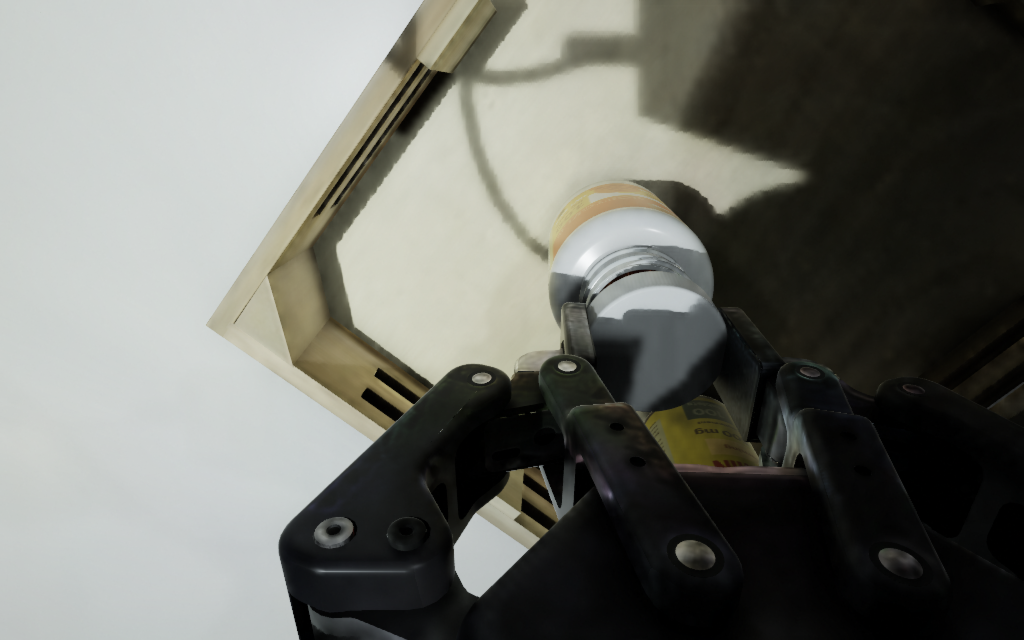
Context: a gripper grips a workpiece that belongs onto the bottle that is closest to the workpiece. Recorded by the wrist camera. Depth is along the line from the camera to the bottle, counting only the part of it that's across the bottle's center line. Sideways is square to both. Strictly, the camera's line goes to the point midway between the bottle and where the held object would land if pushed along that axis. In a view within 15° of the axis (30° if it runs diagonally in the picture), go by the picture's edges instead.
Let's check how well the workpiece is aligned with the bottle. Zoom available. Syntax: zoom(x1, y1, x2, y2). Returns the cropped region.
zoom(530, 200, 760, 430)
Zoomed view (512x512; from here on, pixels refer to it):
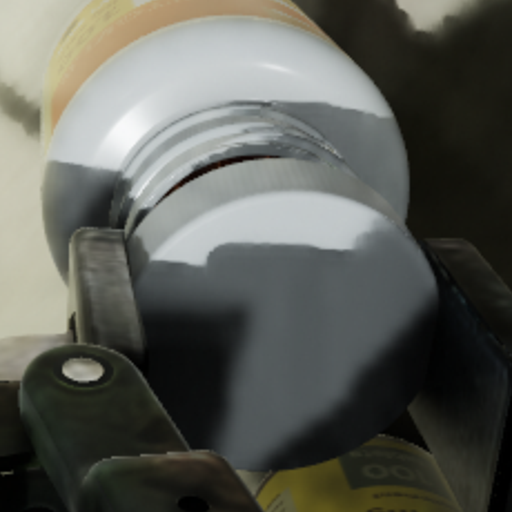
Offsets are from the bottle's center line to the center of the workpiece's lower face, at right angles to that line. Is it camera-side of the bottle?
No.
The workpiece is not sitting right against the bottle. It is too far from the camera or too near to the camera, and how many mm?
Too far from the camera, by 1.7 mm.
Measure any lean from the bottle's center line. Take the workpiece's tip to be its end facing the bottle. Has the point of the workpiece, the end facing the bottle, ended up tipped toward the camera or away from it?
Toward the camera
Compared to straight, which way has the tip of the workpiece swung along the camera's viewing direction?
Toward the camera
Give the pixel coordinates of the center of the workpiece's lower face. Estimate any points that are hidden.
[262, 300]
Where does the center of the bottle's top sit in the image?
[249, 265]
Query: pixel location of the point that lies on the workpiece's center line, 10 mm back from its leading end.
[277, 337]
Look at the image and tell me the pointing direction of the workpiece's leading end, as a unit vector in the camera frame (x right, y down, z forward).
[0.02, -0.44, 0.90]
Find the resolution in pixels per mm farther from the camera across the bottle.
6.7
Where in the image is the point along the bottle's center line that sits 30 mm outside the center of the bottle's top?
[289, 360]
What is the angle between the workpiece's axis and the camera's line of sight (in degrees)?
30°
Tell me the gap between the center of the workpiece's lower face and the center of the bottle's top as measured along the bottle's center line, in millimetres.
8.3 mm
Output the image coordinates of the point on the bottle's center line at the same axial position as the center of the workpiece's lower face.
[259, 288]
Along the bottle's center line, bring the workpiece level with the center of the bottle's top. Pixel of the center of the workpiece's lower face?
[253, 276]
